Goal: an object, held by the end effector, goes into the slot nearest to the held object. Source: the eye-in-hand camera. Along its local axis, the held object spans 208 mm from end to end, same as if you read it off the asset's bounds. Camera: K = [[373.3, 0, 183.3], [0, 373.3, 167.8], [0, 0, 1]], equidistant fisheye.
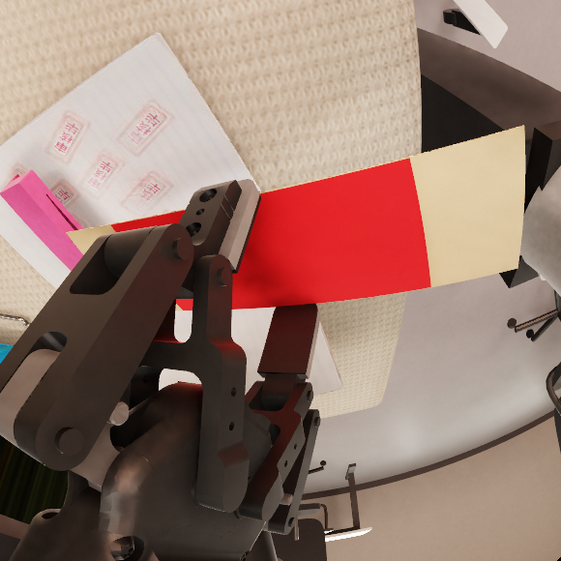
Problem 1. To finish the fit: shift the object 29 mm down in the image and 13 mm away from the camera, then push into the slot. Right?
No. That move goes the wrong way. Tilt the object's back end 5.8° towards the camera, pivoting on its leading end. Shift the object 29 mm up in the image and 13 mm away from the camera. Then guide it straight in.
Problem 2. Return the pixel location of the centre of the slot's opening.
(79, 233)
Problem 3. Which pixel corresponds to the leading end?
(103, 275)
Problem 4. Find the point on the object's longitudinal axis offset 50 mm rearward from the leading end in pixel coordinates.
(170, 270)
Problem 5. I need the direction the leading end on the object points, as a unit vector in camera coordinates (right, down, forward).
[-0.80, 0.23, 0.55]
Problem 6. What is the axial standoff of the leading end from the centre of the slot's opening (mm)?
38 mm
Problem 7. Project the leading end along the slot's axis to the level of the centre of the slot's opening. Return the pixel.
(69, 277)
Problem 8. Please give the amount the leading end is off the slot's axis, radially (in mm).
31 mm
